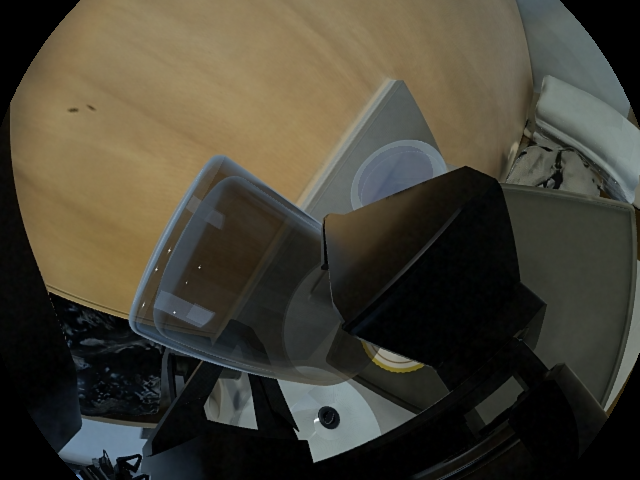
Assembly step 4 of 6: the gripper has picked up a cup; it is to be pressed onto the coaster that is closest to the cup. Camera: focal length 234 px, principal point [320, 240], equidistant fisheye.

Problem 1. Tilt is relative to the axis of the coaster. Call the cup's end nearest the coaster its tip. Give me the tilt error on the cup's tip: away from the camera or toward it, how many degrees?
Toward the camera, 4°
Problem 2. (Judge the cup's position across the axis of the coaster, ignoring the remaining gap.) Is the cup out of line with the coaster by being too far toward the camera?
No
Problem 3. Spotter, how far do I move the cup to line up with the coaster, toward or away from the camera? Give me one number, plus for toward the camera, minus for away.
+4 mm
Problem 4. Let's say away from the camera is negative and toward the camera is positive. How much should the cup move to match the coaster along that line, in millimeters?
+4 mm
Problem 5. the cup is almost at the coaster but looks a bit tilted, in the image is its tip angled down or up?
its tip is angled down.
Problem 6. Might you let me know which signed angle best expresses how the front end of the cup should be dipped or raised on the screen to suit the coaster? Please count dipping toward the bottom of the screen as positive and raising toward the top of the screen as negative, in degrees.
-9°
